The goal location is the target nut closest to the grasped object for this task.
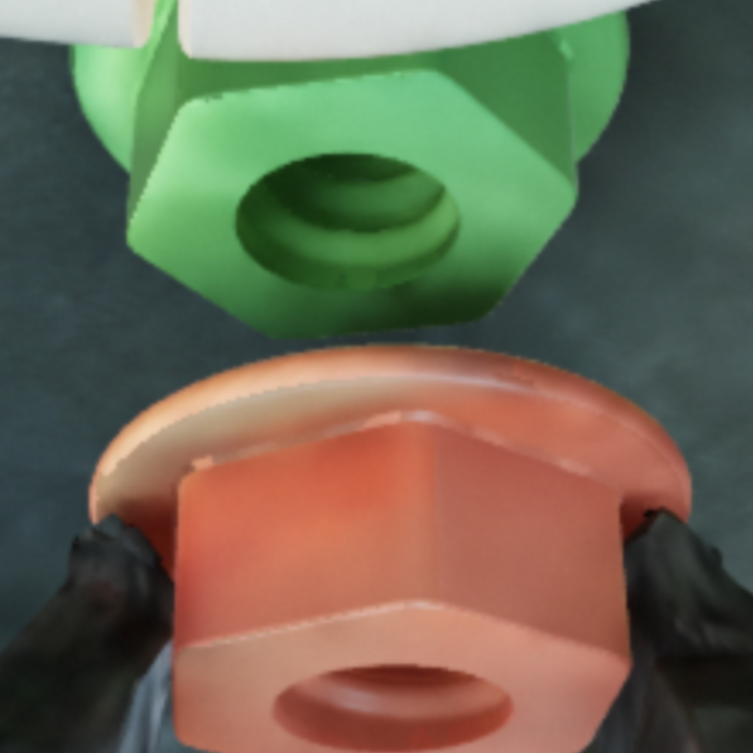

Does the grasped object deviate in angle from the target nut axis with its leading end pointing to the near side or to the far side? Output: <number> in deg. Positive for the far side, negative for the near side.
-1

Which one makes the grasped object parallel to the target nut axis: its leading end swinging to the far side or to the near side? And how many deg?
far side, 1°

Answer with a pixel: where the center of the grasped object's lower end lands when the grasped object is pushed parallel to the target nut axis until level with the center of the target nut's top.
[386, 302]

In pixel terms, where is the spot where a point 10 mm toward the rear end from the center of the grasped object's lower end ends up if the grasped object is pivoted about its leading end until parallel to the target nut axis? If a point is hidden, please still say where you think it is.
[390, 656]

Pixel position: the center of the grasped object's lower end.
[388, 497]

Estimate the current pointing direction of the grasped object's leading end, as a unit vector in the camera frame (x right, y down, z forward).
[0.00, -0.86, 0.51]

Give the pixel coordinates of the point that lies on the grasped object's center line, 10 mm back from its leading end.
[391, 657]

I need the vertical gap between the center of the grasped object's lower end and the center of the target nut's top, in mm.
13.7 mm

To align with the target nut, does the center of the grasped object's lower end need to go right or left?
left

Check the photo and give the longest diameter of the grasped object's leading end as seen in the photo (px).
596 px

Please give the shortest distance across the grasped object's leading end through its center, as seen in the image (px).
283 px

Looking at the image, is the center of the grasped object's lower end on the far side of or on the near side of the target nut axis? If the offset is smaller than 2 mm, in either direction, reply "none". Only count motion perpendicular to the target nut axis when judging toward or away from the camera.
far side

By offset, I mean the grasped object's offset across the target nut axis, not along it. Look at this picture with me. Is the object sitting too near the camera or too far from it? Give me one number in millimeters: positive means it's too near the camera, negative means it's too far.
-7.7 mm

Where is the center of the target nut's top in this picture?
[347, 227]

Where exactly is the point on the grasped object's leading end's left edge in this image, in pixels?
[93, 500]
